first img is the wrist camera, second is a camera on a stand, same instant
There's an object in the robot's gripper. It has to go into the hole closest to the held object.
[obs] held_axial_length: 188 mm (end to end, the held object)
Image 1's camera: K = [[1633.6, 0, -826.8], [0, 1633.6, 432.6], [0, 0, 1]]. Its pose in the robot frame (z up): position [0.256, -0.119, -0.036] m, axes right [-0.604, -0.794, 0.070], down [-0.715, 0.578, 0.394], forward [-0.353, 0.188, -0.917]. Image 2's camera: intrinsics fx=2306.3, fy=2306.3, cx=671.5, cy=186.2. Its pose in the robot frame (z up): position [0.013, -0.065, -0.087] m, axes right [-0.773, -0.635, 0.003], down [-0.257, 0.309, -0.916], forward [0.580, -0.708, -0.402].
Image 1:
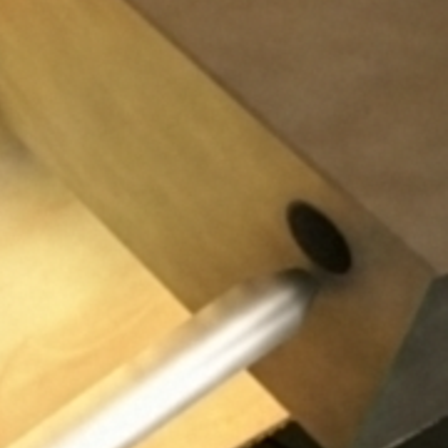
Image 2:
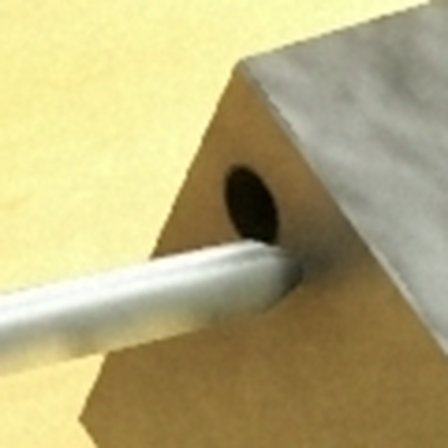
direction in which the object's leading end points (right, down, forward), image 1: [0.82, -0.58, -0.02]
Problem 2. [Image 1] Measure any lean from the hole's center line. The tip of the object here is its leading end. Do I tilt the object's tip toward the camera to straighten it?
Yes.
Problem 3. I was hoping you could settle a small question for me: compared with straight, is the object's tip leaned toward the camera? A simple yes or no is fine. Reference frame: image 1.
No
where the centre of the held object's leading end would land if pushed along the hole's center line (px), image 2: (295, 267)
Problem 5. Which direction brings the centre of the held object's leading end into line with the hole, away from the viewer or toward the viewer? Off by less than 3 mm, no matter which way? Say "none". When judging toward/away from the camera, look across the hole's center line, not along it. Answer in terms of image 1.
toward
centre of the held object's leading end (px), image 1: (305, 280)
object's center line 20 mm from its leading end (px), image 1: (126, 406)
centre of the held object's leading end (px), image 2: (292, 269)
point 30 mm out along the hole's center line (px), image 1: (8, 415)
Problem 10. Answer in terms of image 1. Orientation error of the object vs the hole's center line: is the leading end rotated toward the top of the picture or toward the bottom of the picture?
up
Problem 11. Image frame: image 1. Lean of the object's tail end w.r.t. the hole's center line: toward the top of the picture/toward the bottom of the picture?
down
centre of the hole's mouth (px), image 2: (251, 208)
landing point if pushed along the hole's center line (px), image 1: (309, 278)
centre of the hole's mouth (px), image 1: (320, 239)
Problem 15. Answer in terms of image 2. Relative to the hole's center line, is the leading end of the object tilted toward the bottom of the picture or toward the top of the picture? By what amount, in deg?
down, 8°
